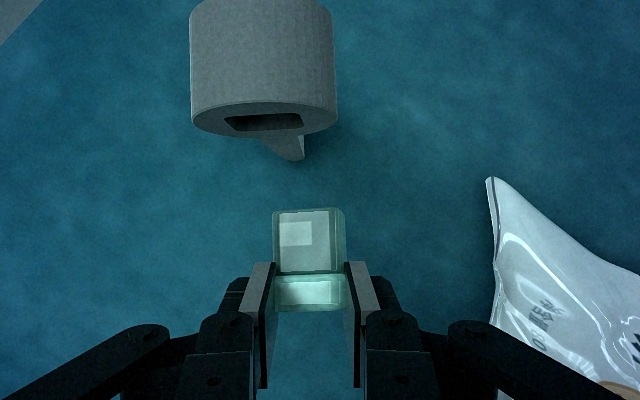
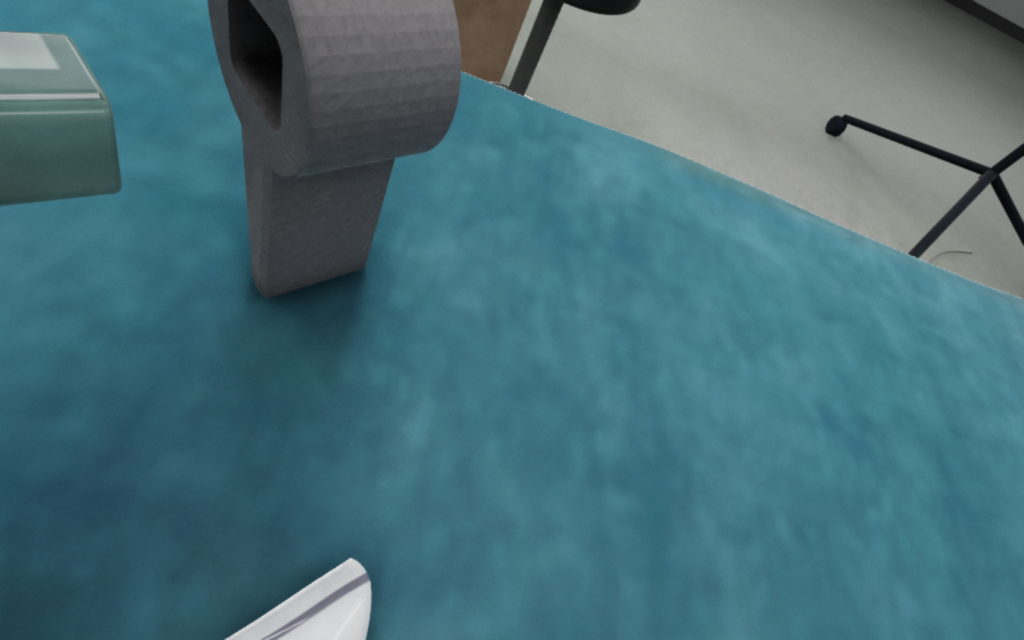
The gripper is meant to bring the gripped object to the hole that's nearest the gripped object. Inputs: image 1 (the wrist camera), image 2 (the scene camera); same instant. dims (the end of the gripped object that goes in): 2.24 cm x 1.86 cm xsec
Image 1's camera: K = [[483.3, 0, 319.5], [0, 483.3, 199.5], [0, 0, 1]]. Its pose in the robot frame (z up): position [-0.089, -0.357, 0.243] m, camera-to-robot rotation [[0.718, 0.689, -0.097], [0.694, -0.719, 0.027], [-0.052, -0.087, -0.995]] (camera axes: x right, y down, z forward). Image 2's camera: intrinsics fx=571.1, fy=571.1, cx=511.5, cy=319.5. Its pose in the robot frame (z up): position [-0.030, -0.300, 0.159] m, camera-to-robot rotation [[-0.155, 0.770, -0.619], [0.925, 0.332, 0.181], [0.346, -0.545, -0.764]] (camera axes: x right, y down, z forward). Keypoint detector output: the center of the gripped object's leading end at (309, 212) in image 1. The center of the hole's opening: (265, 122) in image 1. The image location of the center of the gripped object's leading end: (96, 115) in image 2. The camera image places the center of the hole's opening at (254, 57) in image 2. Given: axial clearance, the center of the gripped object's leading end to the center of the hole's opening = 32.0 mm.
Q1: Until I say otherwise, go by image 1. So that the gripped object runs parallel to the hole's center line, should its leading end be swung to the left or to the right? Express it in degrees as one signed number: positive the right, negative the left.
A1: -0.8
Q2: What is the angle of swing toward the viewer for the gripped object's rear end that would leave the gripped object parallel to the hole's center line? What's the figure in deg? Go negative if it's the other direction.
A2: -5.6
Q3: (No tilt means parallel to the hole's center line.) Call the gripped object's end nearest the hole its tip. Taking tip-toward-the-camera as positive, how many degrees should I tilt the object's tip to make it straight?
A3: 5.6 degrees
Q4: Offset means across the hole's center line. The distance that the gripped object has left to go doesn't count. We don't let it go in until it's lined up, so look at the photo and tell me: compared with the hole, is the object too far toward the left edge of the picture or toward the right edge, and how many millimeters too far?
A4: Toward the right edge, 13.7 mm
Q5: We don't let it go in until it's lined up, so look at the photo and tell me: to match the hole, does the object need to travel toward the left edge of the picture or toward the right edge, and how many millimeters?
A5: Toward the left edge, 13.7 mm
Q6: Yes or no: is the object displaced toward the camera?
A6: Yes
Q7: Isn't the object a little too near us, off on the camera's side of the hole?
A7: Yes
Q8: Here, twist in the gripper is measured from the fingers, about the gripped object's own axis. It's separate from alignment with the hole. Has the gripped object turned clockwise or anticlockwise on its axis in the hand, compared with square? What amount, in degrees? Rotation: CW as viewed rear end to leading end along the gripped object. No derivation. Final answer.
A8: 10.5 degrees anticlockwise
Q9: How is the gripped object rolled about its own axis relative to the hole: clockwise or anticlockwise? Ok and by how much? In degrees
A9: 5.2 degrees anticlockwise
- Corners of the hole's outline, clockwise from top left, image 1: (220, 117), (298, 112), (305, 127), (237, 132)
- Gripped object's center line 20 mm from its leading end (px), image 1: (311, 272)
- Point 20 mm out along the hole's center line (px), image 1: (267, 180)
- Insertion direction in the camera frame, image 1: [-0.04, -1.00, 0.09]
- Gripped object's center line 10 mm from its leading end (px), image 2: (20, 117)
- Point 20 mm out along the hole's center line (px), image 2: (146, 64)
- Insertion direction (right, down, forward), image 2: [0.75, -0.33, 0.57]
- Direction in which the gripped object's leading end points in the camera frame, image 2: [0.71, -0.27, 0.65]
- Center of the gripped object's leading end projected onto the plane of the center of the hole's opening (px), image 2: (284, 95)
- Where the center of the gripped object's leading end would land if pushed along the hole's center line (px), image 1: (305, 119)
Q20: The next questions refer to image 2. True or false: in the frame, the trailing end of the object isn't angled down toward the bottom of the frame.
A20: True
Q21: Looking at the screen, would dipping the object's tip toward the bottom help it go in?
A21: No
